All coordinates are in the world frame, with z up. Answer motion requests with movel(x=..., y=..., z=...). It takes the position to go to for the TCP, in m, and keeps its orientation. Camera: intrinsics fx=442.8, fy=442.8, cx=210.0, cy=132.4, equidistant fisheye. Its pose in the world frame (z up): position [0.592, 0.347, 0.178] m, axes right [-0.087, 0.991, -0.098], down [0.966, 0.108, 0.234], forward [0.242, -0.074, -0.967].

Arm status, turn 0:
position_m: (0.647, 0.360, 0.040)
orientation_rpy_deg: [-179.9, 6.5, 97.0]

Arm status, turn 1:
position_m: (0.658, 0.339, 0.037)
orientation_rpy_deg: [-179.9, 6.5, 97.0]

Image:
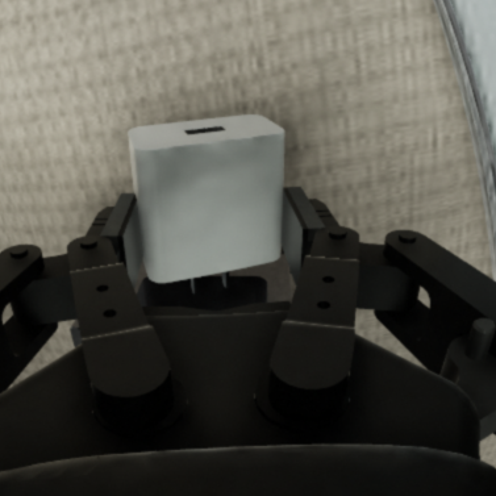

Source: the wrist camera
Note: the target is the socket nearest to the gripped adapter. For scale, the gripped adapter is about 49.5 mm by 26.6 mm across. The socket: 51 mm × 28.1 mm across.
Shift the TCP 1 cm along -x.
movel(x=0.648, y=0.339, z=0.037)
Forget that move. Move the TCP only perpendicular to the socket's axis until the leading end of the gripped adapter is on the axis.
movel(x=0.658, y=0.336, z=0.040)
